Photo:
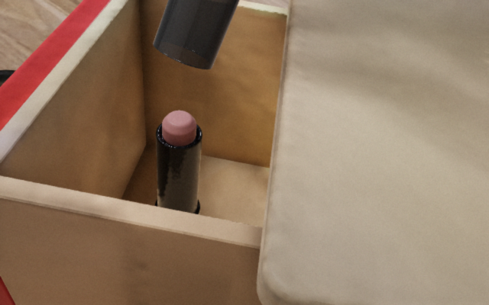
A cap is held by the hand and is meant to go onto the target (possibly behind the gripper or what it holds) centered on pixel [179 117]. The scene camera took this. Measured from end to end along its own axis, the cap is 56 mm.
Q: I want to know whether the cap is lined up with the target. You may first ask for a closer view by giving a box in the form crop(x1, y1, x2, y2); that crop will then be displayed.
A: crop(110, 0, 290, 180)
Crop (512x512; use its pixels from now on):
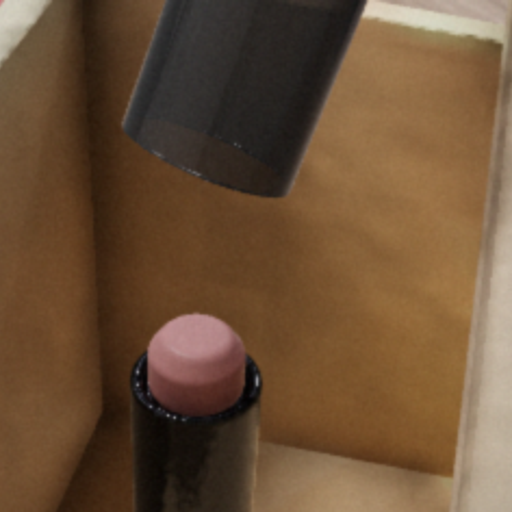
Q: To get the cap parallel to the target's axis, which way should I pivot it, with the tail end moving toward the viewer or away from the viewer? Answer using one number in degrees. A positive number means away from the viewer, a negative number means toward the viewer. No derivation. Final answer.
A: -17.6
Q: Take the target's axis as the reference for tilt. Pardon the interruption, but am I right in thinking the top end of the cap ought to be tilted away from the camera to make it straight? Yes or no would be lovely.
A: No
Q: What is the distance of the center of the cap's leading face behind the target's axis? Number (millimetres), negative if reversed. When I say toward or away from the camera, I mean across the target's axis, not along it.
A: 0.5
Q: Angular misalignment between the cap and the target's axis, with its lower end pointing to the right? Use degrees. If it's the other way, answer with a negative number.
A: -17.9
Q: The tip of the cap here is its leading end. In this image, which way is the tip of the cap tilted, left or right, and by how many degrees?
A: Left, 17.9 degrees
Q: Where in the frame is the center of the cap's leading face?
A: (207, 157)
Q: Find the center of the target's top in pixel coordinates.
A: (198, 334)
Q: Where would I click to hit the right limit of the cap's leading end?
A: (290, 189)
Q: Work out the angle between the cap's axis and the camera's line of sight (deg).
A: 75.9 degrees
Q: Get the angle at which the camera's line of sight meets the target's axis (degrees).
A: 49.6 degrees
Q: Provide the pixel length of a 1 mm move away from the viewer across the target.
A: 5.5
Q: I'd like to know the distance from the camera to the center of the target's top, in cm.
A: 14.7 cm
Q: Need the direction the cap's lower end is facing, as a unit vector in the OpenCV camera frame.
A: [-0.40, 0.83, 0.38]
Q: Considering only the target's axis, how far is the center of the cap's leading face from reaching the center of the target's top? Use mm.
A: 23.9 mm
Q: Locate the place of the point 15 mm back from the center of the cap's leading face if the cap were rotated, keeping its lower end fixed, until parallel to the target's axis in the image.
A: (213, 22)
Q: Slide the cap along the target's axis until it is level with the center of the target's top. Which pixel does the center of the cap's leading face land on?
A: (200, 331)
